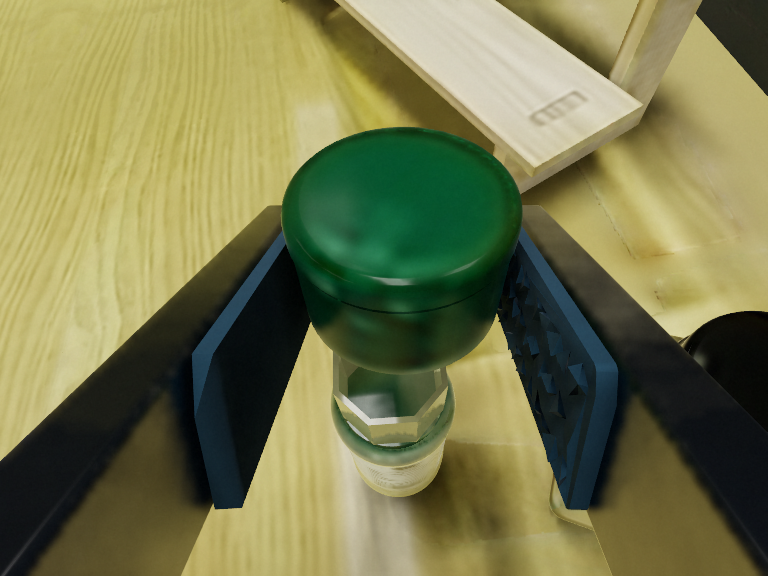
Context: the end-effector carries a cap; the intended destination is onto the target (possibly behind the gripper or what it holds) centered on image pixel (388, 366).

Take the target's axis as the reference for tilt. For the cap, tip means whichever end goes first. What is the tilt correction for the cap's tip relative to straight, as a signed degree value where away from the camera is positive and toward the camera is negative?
+8°
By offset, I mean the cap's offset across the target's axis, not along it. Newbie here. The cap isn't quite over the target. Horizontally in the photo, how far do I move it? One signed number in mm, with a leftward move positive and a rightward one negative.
+3.7 mm
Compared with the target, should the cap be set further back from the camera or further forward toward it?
Further forward
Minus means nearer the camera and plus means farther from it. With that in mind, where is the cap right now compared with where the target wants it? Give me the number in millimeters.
+1.8 mm
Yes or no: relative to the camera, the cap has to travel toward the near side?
Yes
